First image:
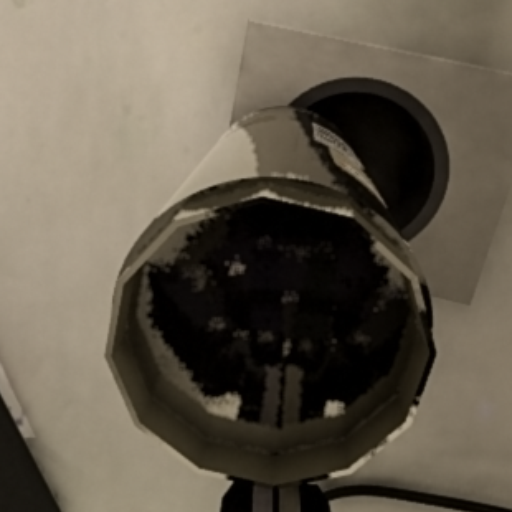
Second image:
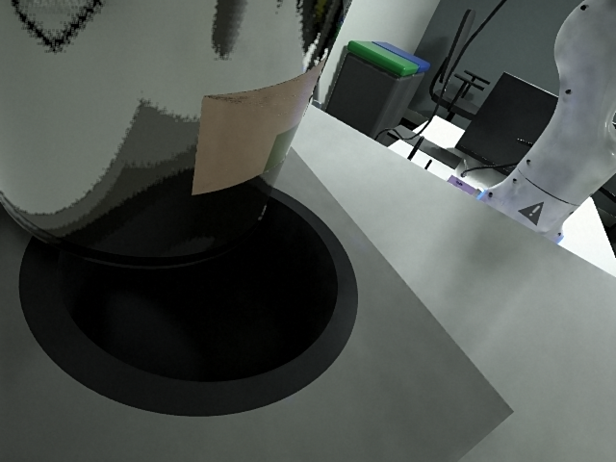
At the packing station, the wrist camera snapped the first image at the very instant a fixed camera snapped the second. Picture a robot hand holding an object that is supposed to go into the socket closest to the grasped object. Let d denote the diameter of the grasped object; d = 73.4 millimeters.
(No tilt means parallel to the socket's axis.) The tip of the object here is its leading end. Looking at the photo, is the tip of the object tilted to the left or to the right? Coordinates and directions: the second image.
To the left.

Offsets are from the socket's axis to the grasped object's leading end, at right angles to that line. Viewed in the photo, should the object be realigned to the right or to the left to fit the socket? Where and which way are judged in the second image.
Right

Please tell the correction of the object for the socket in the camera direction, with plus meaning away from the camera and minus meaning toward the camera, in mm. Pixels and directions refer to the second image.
-25.8 mm

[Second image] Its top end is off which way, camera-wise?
Toward the camera.
